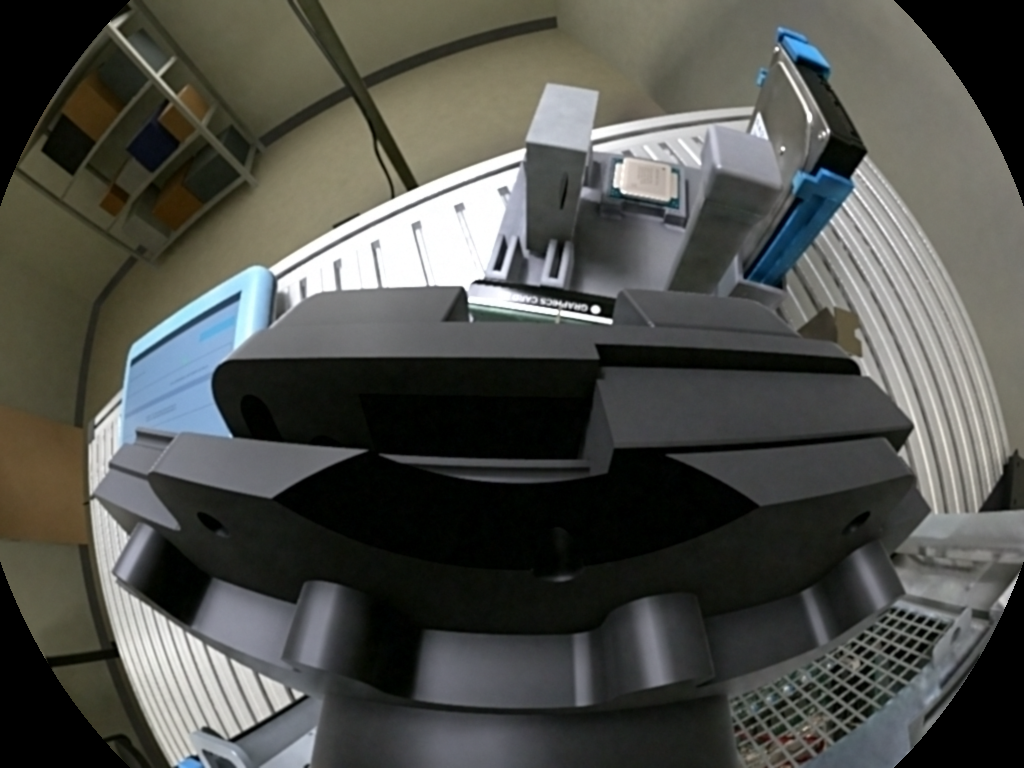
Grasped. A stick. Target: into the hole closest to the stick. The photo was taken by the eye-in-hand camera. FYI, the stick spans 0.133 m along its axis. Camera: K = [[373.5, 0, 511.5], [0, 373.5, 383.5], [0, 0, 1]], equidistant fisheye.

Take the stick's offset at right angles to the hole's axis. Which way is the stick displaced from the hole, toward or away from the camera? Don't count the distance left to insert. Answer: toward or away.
toward
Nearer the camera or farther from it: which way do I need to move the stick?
Farther from it.
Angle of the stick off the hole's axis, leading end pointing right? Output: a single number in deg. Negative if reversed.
0
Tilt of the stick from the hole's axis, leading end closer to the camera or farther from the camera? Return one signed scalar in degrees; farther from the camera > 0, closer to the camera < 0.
0
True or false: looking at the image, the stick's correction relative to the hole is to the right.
False
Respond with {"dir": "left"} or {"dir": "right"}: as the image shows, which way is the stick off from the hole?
{"dir": "right"}
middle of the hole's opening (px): (562,191)
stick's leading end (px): (557,320)
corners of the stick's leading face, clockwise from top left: (559,305), (562,305), (556,334), (553,333)
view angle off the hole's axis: 47 degrees
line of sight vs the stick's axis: 66 degrees
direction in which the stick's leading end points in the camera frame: [0.23, -0.95, 0.22]
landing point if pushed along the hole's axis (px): (584,186)
